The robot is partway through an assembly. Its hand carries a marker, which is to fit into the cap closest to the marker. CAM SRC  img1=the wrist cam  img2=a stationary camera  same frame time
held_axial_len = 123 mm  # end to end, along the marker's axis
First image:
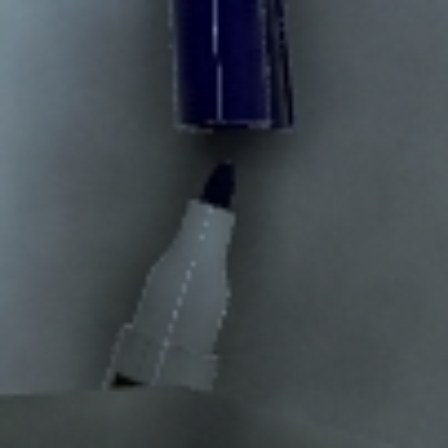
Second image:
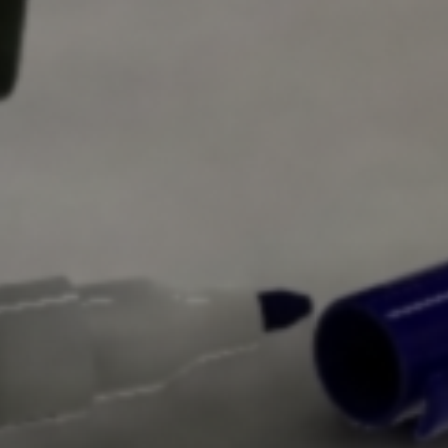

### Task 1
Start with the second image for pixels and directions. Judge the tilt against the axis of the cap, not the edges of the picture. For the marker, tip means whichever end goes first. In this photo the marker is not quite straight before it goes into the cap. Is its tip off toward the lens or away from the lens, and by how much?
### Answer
Toward the lens, 19°

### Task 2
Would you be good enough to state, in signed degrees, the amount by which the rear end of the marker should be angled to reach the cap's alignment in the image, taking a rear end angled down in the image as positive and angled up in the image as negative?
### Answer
+9°

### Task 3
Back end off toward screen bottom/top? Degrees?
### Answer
Toward screen top, 9°

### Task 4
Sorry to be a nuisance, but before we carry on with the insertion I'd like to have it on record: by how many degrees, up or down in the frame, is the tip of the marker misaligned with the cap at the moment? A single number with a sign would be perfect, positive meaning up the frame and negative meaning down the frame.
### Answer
-9°

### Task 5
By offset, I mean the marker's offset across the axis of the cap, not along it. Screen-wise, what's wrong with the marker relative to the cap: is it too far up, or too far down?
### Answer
It's too far up on the screen.

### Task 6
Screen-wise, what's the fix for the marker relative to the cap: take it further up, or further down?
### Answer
Take it further down on the screen.

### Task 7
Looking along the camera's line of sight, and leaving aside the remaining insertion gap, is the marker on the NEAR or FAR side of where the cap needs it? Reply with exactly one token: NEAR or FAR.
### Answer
NEAR

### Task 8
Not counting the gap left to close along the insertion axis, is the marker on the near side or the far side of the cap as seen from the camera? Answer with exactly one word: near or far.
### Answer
near
